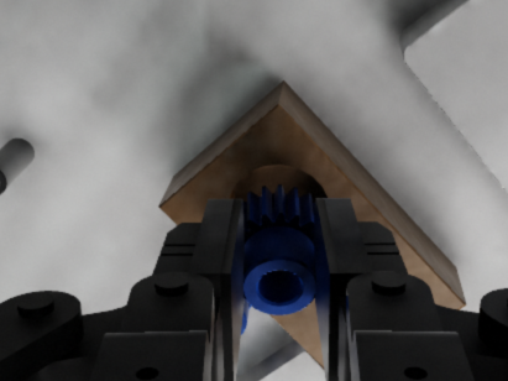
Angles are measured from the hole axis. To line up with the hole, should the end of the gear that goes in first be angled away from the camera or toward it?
away

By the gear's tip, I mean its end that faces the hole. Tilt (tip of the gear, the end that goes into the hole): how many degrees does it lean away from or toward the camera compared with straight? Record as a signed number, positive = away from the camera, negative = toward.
-10°

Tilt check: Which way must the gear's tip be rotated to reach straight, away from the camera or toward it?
The tip must be rotated 10° away from the camera.

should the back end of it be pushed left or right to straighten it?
left
